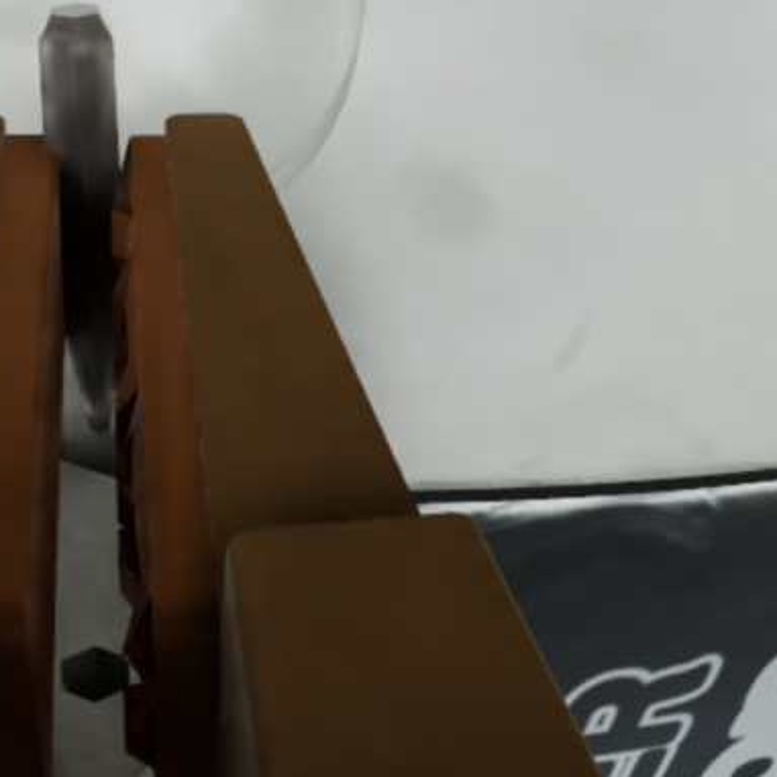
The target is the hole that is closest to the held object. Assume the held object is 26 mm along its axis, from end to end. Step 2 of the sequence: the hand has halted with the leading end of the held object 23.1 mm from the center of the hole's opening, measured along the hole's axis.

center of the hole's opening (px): (95, 673)
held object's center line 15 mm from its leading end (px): (85, 206)
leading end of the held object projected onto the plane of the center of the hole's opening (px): (117, 671)
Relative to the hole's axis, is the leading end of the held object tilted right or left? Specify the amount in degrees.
right, 0.5°
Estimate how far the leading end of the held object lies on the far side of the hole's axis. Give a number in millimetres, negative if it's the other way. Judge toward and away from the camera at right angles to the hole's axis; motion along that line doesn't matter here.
0
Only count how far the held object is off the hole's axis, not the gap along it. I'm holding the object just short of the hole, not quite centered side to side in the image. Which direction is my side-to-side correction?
Leftward.
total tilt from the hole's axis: 0.6°
